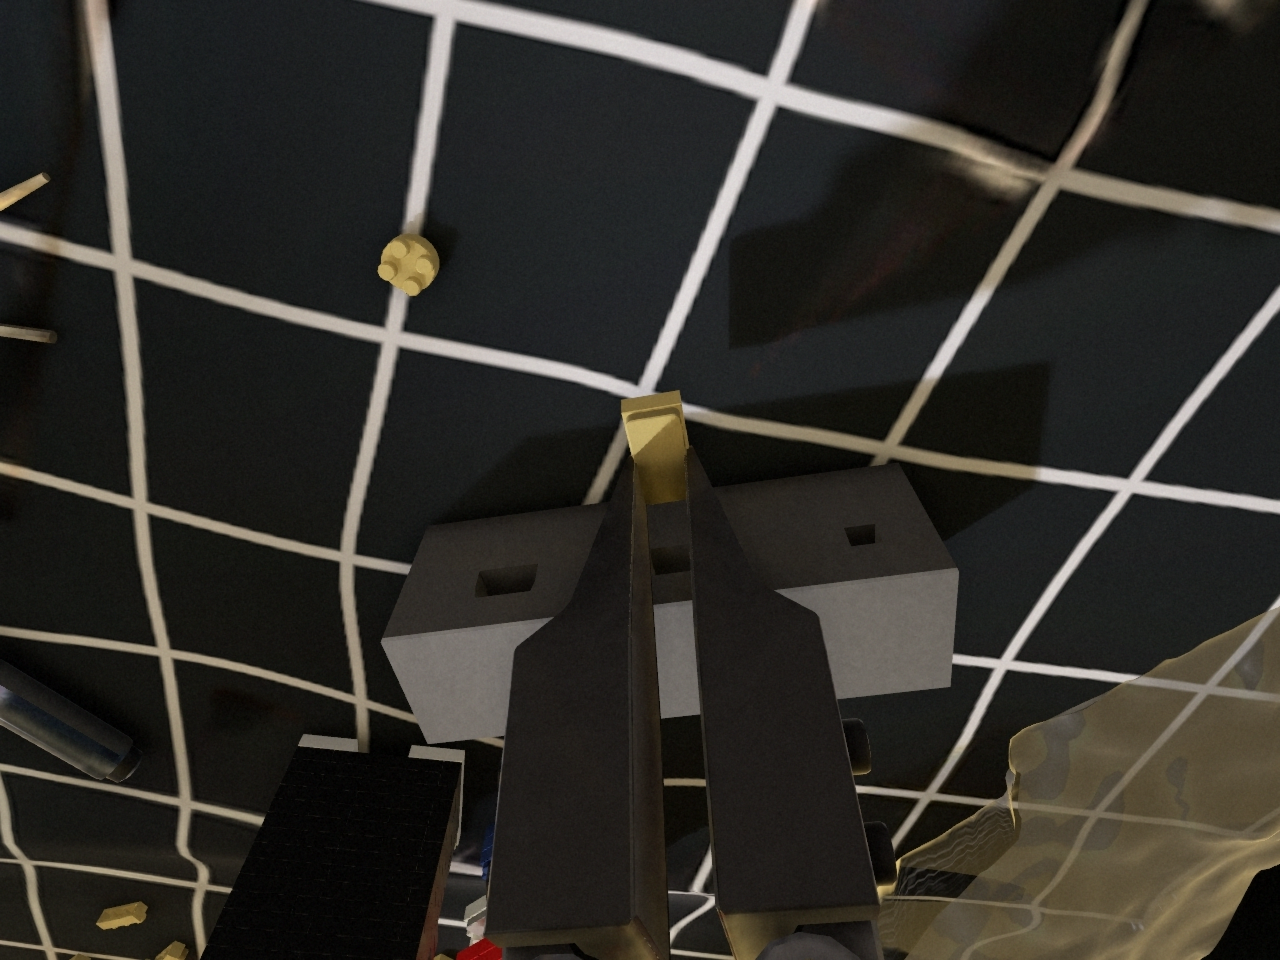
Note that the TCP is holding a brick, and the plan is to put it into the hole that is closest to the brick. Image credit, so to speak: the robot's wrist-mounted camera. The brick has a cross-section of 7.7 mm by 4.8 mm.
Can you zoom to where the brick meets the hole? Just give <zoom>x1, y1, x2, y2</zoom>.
<zoom>530, 340, 840, 650</zoom>
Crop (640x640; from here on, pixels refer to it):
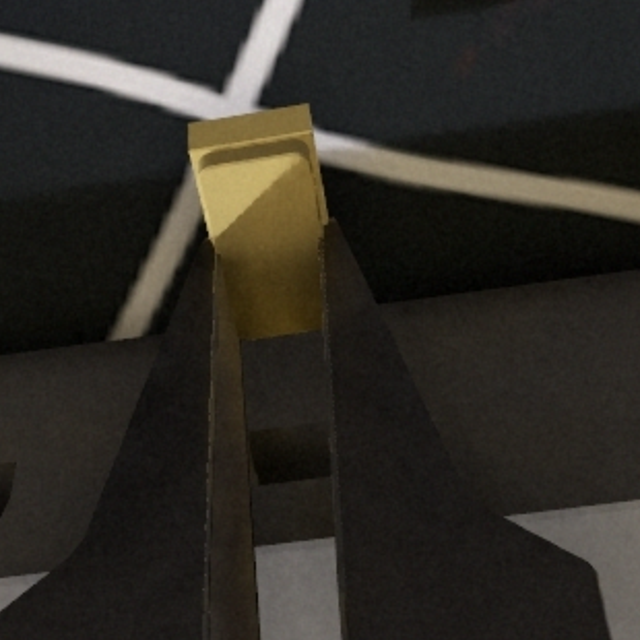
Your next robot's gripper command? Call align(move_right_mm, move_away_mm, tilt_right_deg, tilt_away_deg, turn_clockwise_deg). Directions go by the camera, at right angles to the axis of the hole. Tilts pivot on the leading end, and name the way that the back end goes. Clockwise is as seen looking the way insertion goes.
align(0.1, 3.2, 2, 9, 0)
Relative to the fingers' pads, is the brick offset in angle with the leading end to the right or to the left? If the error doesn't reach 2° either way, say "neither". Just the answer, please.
neither
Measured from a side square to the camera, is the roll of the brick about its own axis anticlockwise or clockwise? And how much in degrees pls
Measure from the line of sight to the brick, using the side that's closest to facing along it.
4° clockwise
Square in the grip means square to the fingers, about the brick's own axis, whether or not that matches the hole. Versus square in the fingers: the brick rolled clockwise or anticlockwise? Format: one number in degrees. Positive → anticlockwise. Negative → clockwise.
2
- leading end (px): [287, 316]
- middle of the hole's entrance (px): [311, 450]
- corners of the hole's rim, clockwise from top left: [247, 431], [372, 415], [379, 470], [248, 487]
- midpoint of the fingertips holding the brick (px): [274, 221]
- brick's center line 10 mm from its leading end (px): [263, 202]
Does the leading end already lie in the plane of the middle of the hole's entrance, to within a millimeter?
no
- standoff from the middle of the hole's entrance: 14.3 mm
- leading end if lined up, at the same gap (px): [284, 291]
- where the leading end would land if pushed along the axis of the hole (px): [314, 477]
